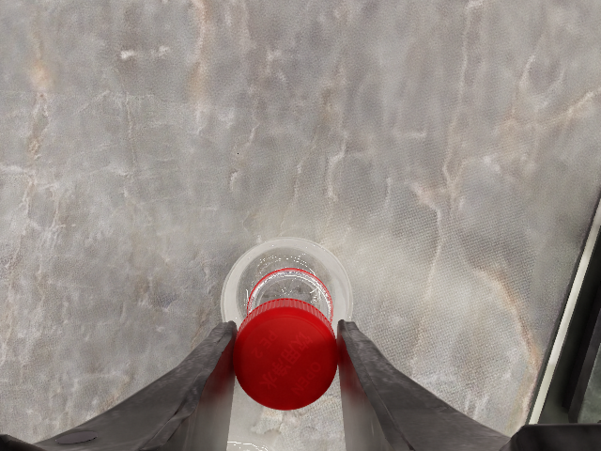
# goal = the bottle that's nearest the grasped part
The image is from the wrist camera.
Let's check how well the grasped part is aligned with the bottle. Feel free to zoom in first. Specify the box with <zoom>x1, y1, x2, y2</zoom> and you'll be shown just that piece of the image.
<zoom>150, 211, 390, 451</zoom>
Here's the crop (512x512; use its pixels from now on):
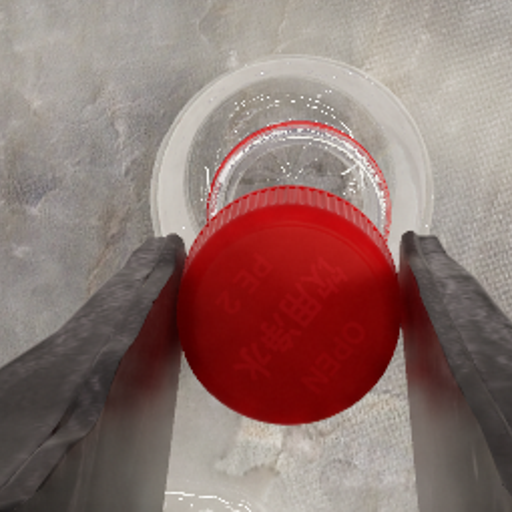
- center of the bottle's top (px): [300, 218]
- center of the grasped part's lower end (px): [289, 292]
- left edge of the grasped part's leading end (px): [180, 292]
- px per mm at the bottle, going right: 7.0
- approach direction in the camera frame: [-0.04, 0.10, 0.99]
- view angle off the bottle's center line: 4 deg
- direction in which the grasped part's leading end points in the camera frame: [-0.03, -0.06, 1.00]
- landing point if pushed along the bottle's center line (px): [288, 281]
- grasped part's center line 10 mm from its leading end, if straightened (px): [290, 303]
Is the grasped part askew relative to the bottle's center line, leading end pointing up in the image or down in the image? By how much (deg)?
up, 9 deg
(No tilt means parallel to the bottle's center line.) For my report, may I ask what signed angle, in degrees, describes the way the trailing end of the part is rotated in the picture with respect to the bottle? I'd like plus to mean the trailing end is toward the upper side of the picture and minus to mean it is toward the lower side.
-9°
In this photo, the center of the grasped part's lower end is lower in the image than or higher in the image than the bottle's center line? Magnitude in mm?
lower, 8.8 mm
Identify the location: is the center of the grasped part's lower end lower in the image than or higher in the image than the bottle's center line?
lower
